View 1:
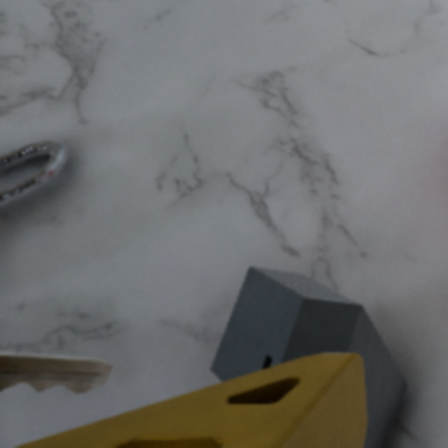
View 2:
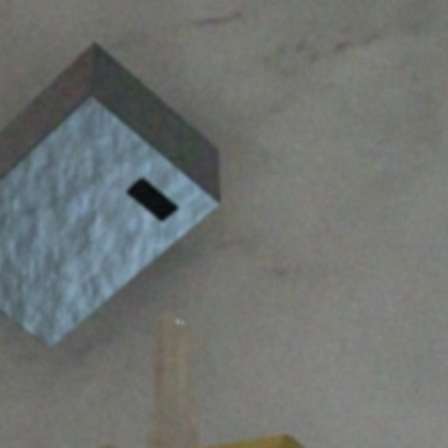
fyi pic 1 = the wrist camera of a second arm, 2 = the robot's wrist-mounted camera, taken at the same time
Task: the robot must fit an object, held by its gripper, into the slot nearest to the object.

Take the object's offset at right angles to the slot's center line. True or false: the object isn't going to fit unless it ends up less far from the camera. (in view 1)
False
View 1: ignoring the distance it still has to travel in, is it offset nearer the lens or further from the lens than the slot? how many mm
nearer the lens, 4 mm
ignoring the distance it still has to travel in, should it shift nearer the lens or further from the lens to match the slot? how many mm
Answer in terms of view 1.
further from the lens, 4 mm
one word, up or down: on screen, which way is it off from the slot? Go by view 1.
down
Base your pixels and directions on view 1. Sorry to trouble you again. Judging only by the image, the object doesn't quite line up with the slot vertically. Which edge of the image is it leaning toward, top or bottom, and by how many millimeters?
Bottom, 1 mm
